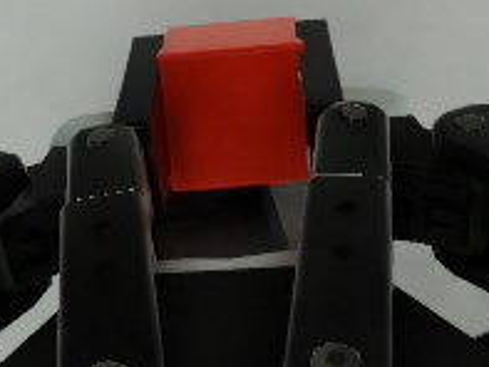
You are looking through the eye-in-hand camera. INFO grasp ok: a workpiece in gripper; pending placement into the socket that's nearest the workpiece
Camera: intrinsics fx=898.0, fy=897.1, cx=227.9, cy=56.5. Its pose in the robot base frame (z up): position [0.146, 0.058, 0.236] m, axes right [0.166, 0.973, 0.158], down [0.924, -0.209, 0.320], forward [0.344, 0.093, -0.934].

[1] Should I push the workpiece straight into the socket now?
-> No. Tilt the workpiece's back end 19 degrees closer to the camera, pivoting on its leading end. Roll it 10 degrees counterclockwise, as seen from its back end. Move the workpiece 11.3 mm left and 7.6 mm farther from the camera. Then guide it straight in.

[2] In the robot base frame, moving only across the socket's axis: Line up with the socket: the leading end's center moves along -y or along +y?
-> -y

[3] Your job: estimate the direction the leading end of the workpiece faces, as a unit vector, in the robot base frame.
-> [0.99, -0.09, 0.12]

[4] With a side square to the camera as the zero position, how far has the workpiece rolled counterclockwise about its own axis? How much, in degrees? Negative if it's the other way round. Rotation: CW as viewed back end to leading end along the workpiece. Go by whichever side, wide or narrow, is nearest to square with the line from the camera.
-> -2

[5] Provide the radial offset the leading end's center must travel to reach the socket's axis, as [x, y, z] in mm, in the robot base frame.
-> [-2.3, -10.4, -8.4]

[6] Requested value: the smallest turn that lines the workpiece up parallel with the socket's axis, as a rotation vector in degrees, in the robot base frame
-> [1, 19, 3]

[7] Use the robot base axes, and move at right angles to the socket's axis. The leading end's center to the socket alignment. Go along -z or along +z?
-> -z

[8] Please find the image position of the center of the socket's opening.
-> (199, 212)

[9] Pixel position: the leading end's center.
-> (243, 164)

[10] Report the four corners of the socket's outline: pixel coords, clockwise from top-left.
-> (118, 179), (258, 153), (291, 249), (130, 281)

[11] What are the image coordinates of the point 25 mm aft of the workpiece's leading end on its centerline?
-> (232, 53)

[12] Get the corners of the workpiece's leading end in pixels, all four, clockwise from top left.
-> (180, 148), (307, 137), (316, 182), (169, 194)

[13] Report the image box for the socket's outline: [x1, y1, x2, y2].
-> [118, 153, 291, 281]

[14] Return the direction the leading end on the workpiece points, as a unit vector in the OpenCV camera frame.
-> [0.10, 0.97, 0.22]

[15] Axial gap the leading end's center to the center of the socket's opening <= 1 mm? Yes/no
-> No

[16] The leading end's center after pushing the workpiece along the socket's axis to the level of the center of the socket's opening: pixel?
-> (249, 228)

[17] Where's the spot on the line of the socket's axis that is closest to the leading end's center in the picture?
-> (190, 149)

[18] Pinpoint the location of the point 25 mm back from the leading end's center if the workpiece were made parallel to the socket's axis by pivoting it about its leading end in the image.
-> (233, 69)

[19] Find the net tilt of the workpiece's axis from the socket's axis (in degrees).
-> 19 degrees
